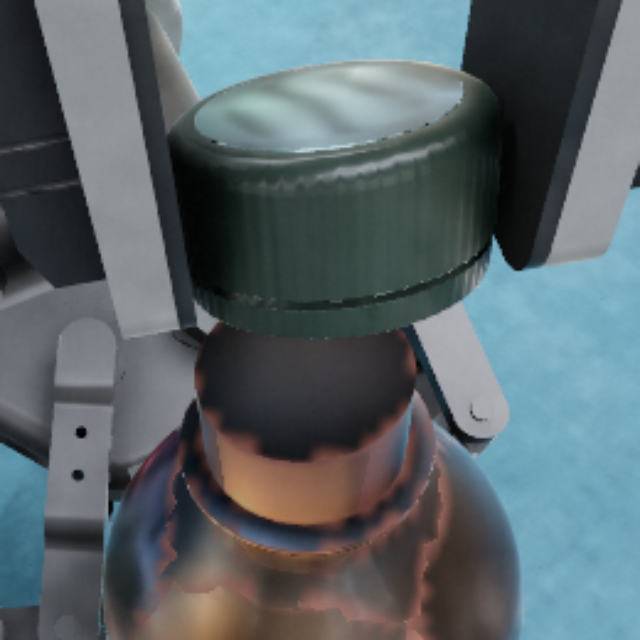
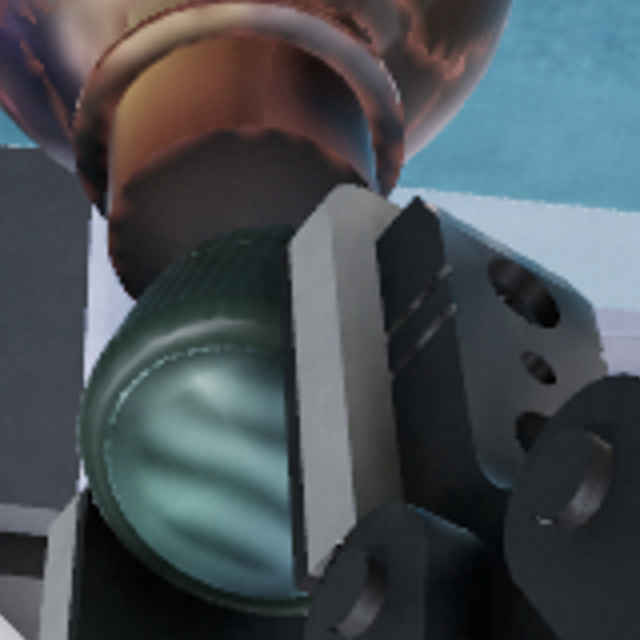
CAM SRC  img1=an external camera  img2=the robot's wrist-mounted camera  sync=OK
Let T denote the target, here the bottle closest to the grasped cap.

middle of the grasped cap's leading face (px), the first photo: (334, 265)
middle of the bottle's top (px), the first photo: (303, 369)
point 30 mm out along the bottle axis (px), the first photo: (300, 162)
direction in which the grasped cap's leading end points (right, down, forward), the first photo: [0.16, 0.80, 0.57]
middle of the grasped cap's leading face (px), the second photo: (297, 377)
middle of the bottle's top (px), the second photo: (245, 241)
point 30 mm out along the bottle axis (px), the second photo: (255, 475)
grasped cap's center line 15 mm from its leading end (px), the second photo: (251, 472)
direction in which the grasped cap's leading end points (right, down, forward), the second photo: [0.21, -0.55, 0.81]
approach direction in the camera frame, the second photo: [-0.07, -0.73, 0.68]
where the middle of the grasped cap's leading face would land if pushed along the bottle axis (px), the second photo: (287, 235)
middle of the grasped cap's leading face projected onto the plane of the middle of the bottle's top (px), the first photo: (331, 385)
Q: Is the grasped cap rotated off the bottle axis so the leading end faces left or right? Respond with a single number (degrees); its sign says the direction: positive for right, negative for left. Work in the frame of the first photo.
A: 3
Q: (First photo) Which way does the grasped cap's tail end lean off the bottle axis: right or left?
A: left
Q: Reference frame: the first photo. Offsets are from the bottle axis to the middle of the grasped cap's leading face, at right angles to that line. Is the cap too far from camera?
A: No
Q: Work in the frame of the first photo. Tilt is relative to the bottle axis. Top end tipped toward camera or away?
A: away
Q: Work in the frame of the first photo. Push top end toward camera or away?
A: toward
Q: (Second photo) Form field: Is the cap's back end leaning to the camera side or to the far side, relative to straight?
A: The back end leans 13° to the camera side.
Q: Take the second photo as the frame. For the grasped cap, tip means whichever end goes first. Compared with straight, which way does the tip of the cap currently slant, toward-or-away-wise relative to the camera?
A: Away from the camera
